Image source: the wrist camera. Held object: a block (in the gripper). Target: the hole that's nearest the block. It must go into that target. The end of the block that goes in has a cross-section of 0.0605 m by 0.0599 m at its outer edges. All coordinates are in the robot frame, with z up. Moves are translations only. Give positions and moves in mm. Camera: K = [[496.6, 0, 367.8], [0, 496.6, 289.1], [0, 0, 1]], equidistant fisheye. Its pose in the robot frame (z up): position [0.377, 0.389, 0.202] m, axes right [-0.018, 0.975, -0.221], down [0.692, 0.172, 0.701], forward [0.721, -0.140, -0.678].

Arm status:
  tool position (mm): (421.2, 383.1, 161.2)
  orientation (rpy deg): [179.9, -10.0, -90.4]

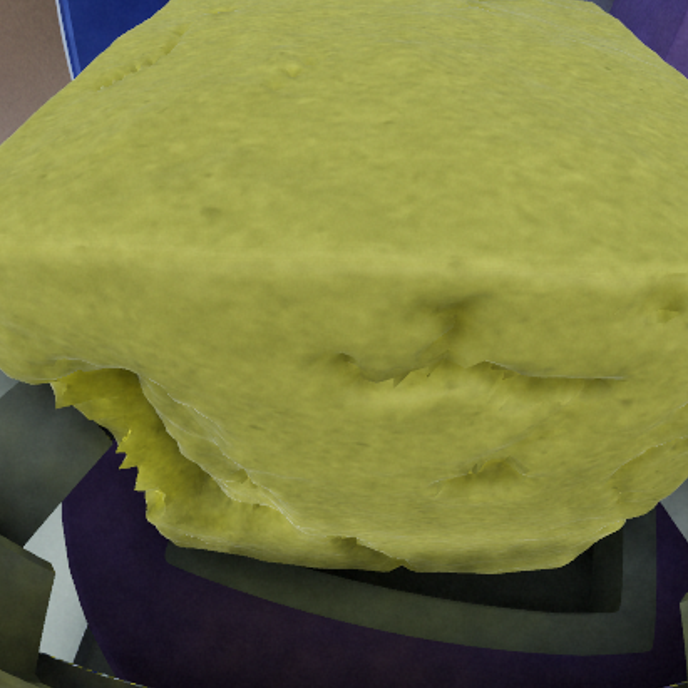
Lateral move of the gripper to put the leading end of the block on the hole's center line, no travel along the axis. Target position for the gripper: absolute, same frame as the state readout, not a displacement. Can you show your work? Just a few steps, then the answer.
Now at (421.2, 383.1, 161.2)
Move by (0.0, 13.0, -2.0)
x: 421.2 + 0.0 = 421.2
y: 383.1 + 13.0 = 396.1
z: 161.2 - 2.0 = 159.2
=> (421.2, 396.1, 159.2)
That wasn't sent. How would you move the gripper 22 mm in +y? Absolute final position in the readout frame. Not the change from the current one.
(421.2, 405.1, 161.2)
